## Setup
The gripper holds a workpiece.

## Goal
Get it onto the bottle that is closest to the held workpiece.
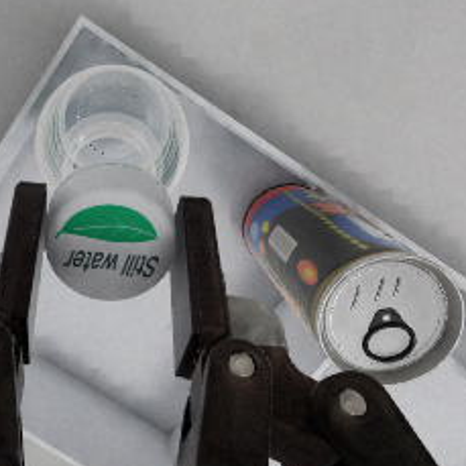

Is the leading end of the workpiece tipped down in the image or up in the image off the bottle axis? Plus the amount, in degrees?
Up, 11.3°

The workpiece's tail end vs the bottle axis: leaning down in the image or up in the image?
Down

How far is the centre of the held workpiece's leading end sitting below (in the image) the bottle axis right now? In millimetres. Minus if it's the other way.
+10
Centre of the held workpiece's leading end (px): (110, 217)
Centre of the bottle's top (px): (108, 177)
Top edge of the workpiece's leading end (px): (110, 159)
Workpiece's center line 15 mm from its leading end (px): (110, 246)

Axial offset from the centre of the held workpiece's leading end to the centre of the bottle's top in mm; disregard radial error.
Can't tell exactly when looking along the axis: roughly 0 to 8 mm. A look from the side would settle it.
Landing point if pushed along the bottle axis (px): (110, 212)
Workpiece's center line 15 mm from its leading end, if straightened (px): (109, 234)
